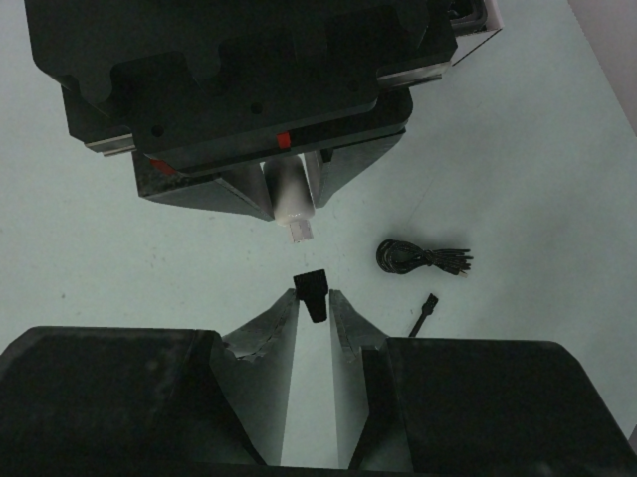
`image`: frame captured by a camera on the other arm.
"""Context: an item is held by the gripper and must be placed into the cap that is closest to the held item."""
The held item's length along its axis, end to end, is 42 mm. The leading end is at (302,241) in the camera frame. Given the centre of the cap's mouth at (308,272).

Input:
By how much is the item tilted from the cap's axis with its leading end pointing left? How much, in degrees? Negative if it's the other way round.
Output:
-1
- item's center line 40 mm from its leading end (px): (282,164)
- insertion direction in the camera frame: [0.24, 0.97, -0.09]
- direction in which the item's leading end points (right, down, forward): [0.25, 0.96, -0.09]
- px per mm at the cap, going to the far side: 0.0
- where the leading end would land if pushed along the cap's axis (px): (309,272)
